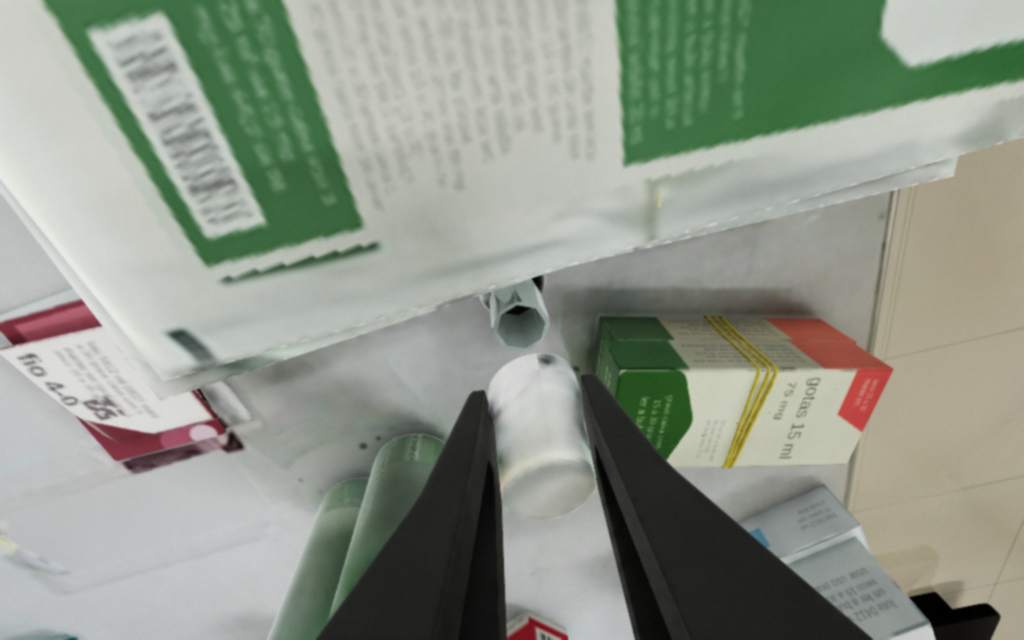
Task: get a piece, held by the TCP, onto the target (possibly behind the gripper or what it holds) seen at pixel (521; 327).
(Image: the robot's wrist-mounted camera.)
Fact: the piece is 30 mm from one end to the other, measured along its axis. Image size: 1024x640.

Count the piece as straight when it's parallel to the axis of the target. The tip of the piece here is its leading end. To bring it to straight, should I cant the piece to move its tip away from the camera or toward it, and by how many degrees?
Tip away from the camera, 6°
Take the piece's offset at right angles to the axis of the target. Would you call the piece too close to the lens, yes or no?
No
